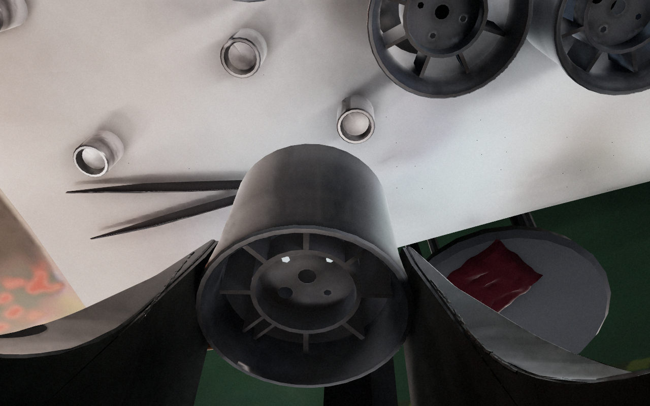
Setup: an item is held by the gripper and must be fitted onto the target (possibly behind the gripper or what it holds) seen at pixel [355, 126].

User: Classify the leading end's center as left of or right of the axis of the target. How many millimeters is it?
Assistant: left, 16 mm

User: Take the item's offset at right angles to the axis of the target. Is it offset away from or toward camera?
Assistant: Away

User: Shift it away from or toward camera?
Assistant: Toward

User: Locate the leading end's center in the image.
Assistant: [311, 212]

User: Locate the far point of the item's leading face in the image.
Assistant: [310, 271]

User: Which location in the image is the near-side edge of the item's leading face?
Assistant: [313, 143]

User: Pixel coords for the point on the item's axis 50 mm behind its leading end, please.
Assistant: [304, 316]

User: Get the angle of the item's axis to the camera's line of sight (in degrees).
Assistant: 33 deg

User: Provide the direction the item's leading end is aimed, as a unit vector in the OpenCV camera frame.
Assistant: [0.01, -0.52, 0.85]

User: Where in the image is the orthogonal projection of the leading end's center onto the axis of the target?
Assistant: [357, 202]

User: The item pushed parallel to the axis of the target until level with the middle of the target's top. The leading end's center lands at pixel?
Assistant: [321, 134]

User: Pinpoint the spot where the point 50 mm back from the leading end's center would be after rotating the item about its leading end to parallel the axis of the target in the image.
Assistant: [298, 314]
